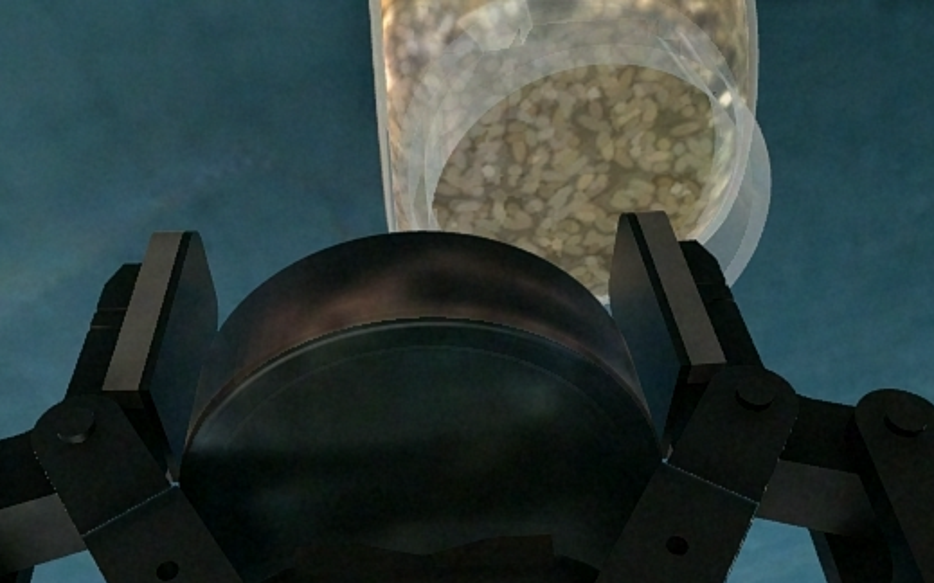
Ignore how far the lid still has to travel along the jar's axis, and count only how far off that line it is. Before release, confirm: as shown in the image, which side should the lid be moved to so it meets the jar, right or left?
Right
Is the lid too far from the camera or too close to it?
Too far from the camera, by 8.6 mm.
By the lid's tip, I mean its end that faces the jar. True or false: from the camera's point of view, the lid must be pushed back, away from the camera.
False
